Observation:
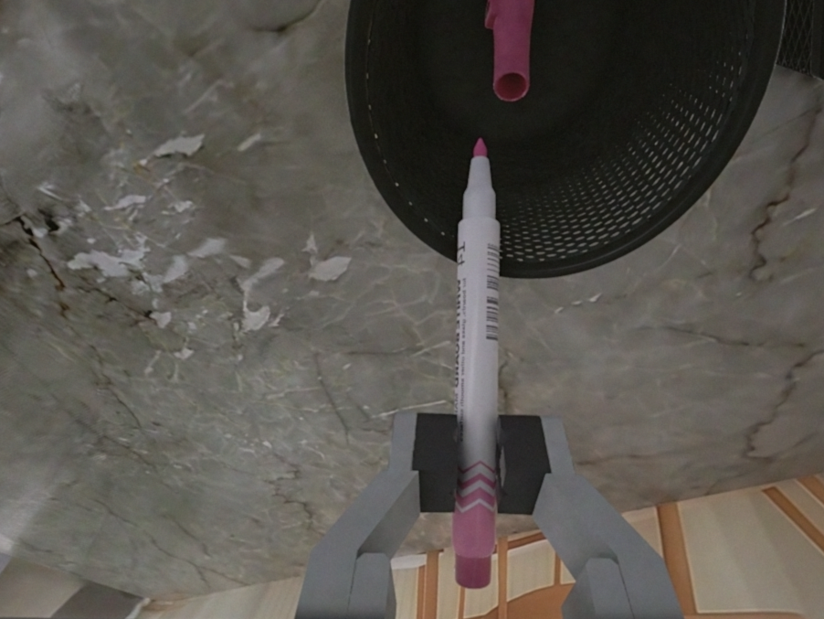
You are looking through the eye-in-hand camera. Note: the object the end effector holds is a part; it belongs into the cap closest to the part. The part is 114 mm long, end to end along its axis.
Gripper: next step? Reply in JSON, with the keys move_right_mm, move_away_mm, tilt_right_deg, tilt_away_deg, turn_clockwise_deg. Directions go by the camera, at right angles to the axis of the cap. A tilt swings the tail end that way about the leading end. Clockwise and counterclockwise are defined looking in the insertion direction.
{"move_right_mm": 8.5, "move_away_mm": 7.9, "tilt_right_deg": -1, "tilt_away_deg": -11, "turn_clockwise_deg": 0}
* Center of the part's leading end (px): (480, 139)
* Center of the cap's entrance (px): (511, 86)
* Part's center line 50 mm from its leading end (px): (477, 321)
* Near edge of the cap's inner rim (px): (512, 72)
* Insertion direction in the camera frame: [0.06, -0.95, 0.30]
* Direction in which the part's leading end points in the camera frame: [0.02, -0.99, 0.11]
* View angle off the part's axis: 58 deg
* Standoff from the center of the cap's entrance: 27.6 mm
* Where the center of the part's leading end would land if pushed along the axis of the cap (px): (483, 63)
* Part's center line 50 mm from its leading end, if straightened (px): (473, 309)
